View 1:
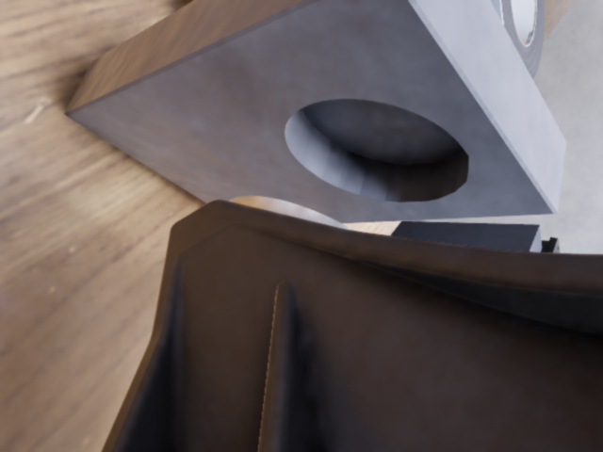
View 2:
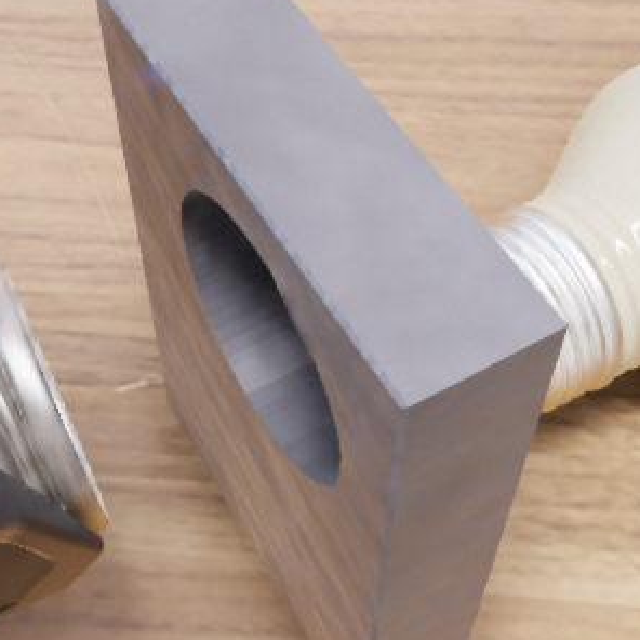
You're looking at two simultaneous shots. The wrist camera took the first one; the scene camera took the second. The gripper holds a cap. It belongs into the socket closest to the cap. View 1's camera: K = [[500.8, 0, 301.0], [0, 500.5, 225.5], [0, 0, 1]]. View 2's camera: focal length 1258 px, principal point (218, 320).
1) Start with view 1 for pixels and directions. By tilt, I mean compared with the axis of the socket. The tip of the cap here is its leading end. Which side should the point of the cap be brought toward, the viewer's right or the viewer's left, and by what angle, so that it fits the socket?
The viewer's left, 7°

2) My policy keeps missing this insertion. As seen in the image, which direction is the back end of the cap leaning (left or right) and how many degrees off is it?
Left, 7 degrees

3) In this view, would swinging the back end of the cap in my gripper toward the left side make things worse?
Yes

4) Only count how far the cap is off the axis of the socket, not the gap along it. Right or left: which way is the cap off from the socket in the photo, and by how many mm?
Left, 7.9 mm

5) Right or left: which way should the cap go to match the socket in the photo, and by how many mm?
Right, 7.9 mm

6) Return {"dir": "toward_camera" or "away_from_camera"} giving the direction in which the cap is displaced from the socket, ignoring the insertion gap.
{"dir": "toward_camera"}
